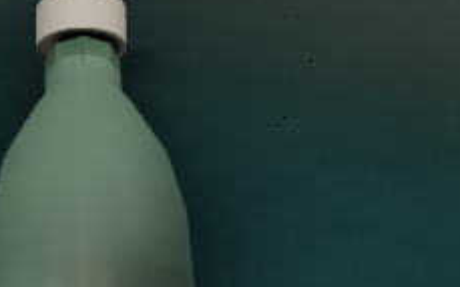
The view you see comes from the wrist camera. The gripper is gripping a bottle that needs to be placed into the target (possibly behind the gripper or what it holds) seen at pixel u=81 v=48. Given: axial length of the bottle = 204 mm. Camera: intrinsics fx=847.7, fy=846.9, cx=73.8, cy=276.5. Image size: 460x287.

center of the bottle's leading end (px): (82, 62)
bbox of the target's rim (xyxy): [42, 30, 120, 65]
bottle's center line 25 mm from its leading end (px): (84, 122)
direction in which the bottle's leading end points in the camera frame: [-0.02, -0.89, 0.46]
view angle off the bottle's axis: 48 degrees
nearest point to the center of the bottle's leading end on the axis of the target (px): (81, 61)
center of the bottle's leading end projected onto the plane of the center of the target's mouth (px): (82, 49)
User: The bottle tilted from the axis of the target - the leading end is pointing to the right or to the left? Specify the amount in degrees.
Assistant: 1 degree left
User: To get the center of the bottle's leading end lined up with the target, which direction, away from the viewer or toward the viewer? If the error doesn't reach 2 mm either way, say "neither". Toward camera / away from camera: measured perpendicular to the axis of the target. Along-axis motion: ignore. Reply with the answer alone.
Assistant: neither
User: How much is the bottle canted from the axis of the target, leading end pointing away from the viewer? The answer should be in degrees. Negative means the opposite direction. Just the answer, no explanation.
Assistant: 17
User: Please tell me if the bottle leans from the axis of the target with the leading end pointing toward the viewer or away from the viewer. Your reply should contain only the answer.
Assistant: away
